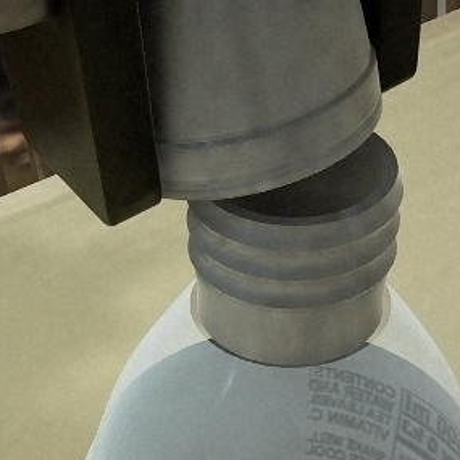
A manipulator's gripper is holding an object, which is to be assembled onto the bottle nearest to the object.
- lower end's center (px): [246, 132]
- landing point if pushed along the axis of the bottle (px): [246, 158]
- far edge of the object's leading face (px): [251, 76]
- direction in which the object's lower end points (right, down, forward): [0.22, 0.74, 0.63]
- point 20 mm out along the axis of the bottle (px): [299, 3]

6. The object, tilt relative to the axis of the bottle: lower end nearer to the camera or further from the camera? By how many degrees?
nearer, 6 degrees

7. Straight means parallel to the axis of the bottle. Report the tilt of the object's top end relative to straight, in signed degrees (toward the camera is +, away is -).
-6°
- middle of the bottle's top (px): [294, 164]
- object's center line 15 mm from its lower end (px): [219, 7]
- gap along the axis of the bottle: 3.6 mm

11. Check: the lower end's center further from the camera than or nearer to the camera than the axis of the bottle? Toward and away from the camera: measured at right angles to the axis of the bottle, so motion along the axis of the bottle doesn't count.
further

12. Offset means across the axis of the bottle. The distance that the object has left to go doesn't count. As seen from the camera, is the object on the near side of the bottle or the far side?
far
